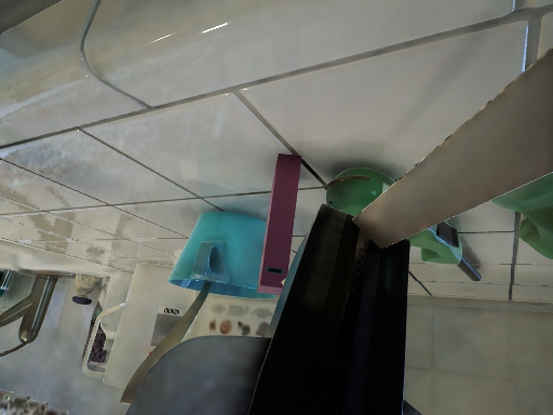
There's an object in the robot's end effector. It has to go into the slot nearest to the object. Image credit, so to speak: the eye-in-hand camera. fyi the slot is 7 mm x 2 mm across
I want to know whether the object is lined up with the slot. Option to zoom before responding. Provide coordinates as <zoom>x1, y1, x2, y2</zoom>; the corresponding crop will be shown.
<zoom>220, 220, 330, 330</zoom>
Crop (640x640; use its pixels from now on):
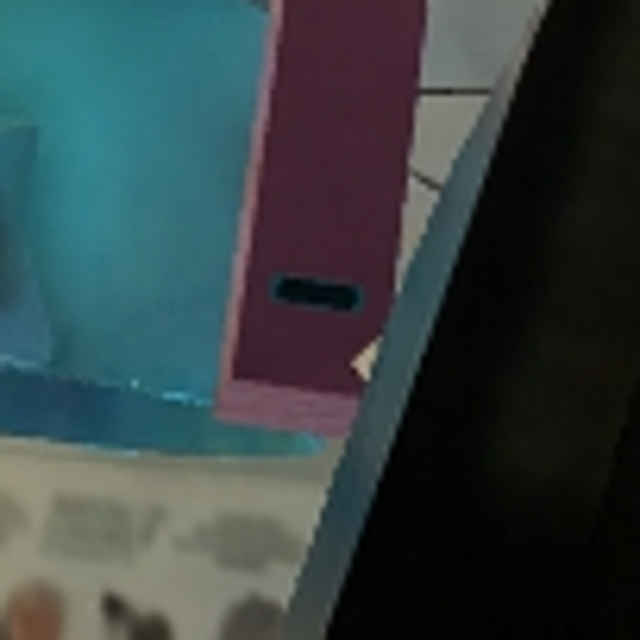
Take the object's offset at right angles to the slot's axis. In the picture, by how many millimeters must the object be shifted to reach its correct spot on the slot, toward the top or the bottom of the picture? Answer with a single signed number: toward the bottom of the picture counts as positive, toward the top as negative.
-9 mm
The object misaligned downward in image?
Yes
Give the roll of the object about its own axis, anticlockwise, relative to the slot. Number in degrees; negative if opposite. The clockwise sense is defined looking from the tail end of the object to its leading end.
-40
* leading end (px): (381, 385)
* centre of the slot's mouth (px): (317, 293)
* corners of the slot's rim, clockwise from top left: (280, 276), (356, 287), (354, 310), (277, 299)
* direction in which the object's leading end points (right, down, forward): [-0.07, 0.26, 0.96]
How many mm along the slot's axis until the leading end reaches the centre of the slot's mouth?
Hard to tell from nearly end-on: probably 0 to 13 mm. A side view would help.
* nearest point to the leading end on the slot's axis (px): (324, 280)
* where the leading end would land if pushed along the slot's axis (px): (371, 395)
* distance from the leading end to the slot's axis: 10 mm
